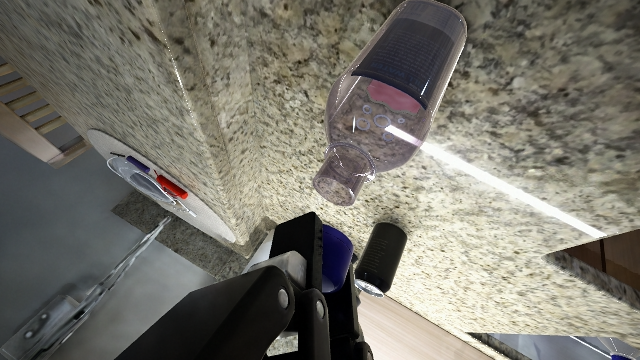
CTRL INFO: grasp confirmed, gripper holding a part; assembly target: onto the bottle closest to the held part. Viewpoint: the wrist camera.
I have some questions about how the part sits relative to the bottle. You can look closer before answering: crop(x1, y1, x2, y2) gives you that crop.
crop(270, 130, 420, 280)
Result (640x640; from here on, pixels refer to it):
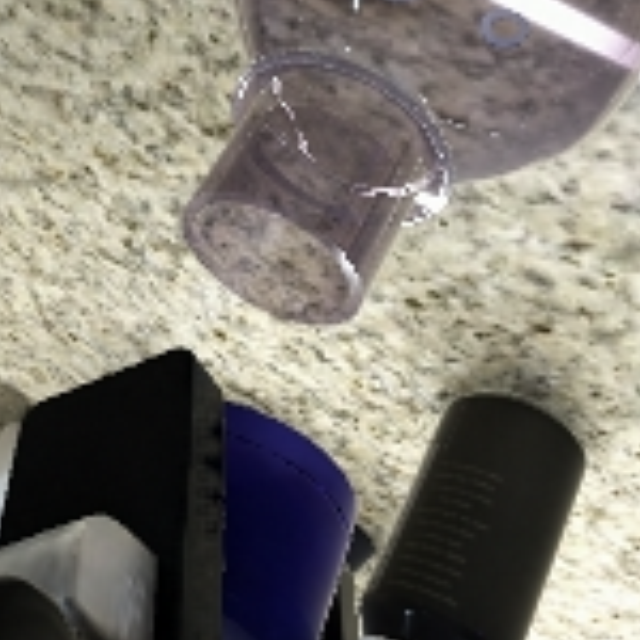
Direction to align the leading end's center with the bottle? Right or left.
left
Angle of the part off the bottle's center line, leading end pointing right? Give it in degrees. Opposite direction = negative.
-7
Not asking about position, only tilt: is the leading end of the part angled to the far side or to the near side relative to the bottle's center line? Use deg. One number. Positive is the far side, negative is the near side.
+12
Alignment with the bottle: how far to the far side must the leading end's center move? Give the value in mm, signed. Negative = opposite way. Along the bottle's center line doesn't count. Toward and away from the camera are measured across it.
-3.1
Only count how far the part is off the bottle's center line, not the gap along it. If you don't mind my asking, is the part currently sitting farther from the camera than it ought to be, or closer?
farther
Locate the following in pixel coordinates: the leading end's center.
[230, 476]
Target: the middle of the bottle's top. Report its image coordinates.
[269, 261]
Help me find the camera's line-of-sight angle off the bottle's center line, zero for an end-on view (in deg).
61 degrees
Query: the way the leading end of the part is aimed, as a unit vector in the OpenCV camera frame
[0.31, -0.67, 0.68]
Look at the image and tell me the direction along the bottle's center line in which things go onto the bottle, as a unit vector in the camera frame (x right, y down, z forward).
[0.47, -0.73, 0.50]
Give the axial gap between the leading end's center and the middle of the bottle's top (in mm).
25.4 mm
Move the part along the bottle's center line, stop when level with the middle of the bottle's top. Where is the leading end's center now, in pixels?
[322, 306]
